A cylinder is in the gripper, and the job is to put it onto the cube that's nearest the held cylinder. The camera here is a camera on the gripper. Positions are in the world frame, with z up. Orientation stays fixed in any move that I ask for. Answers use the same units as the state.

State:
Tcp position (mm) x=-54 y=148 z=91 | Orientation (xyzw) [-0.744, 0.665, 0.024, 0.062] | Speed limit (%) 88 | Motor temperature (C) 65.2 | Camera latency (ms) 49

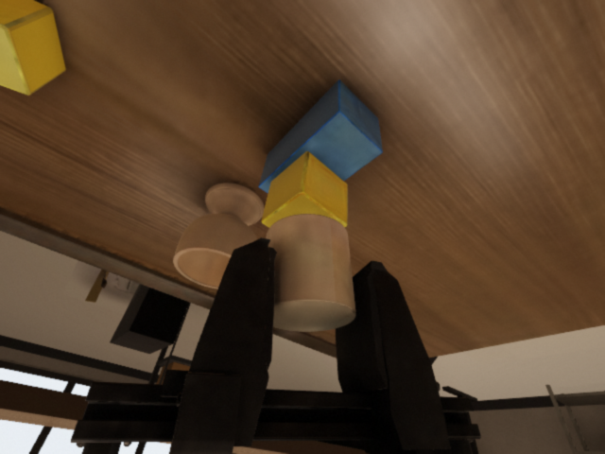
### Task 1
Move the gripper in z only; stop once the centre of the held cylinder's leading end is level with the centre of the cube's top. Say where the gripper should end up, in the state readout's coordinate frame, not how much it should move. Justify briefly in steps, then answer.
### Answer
Now at x=-54 y=148 z=91
Move by x=0 y=0 z=-21
x: -54 + 0 = -54
y: 148 + 0 = 148
z: 91 - 21 = 70
=> x=-54 y=148 z=70
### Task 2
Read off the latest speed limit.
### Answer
88%
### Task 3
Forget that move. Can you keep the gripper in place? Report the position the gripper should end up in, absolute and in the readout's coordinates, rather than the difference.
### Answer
x=-54 y=148 z=91
